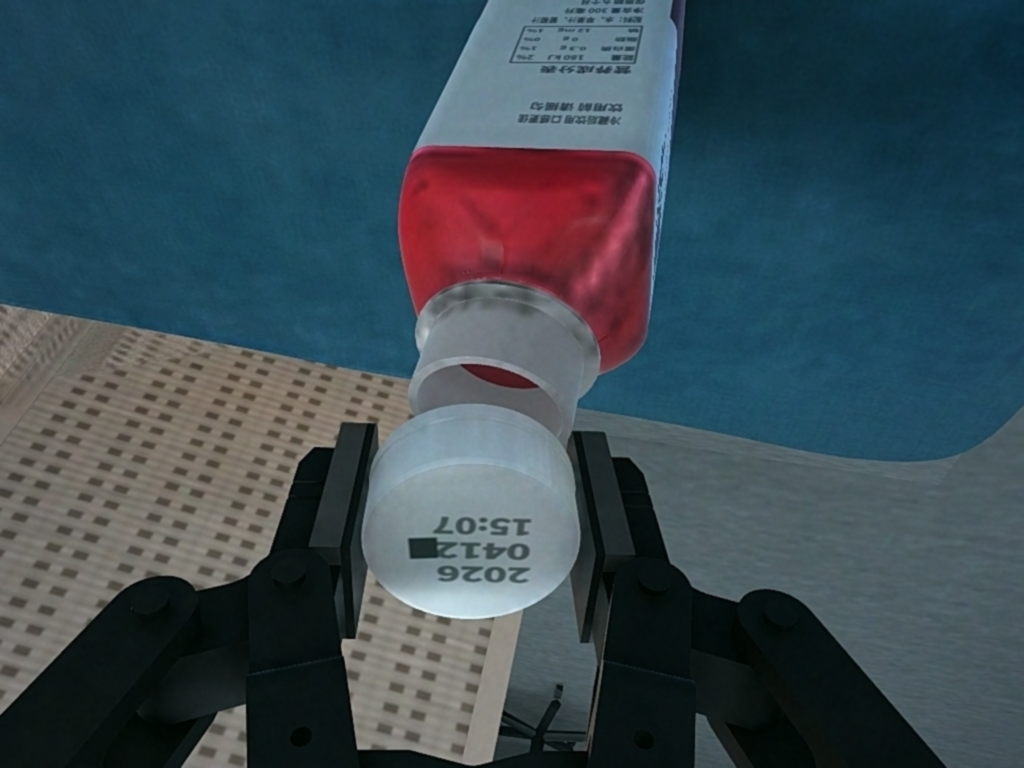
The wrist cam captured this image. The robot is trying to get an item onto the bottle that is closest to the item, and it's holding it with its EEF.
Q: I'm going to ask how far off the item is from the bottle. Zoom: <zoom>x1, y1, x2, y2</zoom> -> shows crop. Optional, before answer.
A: <zoom>190, 290, 570, 670</zoom>
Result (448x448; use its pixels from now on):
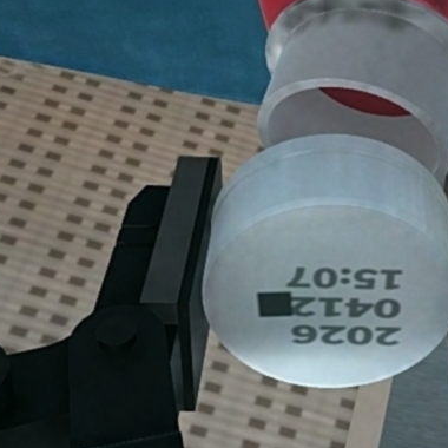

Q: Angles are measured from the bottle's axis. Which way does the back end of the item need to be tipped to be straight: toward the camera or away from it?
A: The back end needs to be tipped away from the camera.

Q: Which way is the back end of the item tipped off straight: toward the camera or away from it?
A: The back end is tipped toward the camera.

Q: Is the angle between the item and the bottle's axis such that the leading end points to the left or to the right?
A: left

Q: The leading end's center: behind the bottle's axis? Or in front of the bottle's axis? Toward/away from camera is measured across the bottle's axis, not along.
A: behind
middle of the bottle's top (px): [352, 146]
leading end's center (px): [332, 231]
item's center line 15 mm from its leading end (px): [332, 296]
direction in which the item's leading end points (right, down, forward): [-0.04, -0.55, 0.84]
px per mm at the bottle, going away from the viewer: 3.4
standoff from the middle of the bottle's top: 13 mm
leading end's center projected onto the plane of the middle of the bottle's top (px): [349, 169]
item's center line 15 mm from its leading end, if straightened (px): [310, 312]
